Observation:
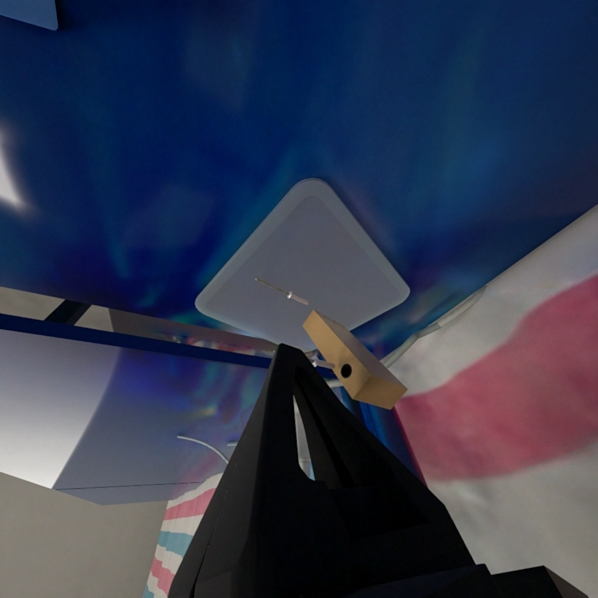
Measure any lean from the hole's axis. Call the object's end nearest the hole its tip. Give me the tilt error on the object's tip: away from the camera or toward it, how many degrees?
Away from the camera, 4°
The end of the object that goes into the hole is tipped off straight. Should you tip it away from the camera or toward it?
toward
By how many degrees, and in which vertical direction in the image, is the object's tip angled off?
4° up
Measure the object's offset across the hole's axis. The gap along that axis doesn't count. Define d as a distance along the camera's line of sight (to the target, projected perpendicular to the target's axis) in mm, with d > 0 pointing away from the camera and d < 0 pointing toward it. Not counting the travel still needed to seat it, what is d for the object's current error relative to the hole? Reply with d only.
7.4
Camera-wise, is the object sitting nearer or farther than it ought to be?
farther
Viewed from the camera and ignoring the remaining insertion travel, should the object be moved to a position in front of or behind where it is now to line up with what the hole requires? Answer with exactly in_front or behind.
in_front
